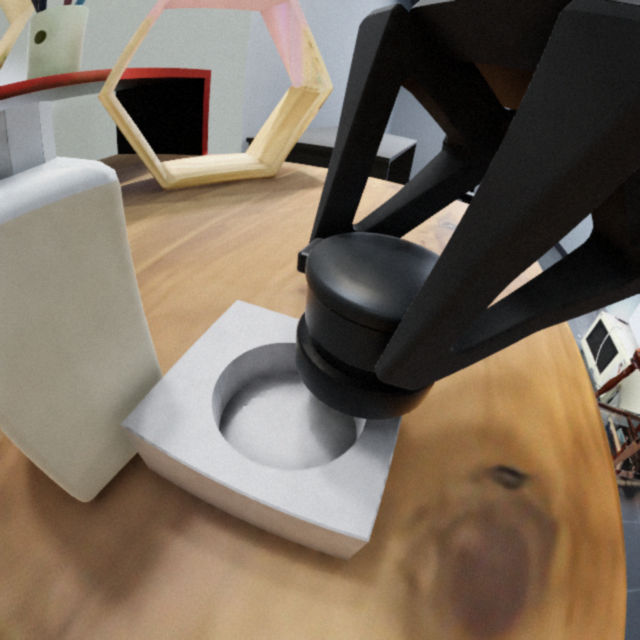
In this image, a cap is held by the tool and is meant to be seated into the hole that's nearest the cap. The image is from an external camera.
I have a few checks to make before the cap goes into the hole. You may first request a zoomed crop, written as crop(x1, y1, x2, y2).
crop(120, 150, 510, 540)
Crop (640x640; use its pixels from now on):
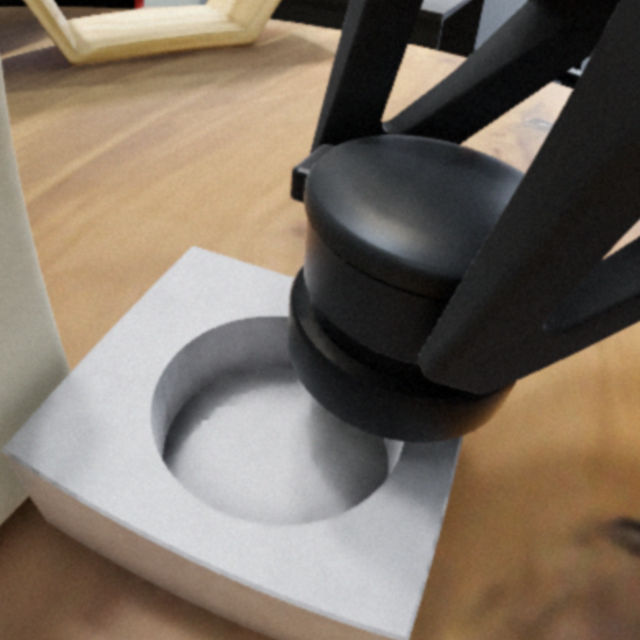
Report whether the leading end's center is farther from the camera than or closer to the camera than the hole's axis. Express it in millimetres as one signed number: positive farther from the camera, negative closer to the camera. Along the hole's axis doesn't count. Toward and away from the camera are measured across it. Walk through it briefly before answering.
Leading end at (401, 348), hole at (279, 405)
Gap along the axis ≈ 3.6 mm
Pushed straight in, it lands at (398, 361)
Its miss has a component of 66.3 px farther from the camera
Scale that way ≈ 4.08 px/mm
Offset = 66.3 / 4.08 = 16.2 mm
Answer: 16.2
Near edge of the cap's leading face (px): (392, 444)
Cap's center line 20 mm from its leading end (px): (424, 264)
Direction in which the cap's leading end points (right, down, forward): [-0.10, 0.78, 0.62]
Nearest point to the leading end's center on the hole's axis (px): (279, 392)
